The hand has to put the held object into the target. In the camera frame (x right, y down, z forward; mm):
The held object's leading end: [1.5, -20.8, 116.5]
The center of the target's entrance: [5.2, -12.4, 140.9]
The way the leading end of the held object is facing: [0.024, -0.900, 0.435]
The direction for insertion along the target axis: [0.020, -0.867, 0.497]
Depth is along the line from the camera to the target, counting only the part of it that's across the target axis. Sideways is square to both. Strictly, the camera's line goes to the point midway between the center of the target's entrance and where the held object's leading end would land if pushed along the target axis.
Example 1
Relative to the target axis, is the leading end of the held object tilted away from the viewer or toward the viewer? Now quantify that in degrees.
Toward, 4°
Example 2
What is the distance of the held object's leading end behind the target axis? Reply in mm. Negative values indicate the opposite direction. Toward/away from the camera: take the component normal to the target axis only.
-25
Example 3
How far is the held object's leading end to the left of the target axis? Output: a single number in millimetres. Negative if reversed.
3
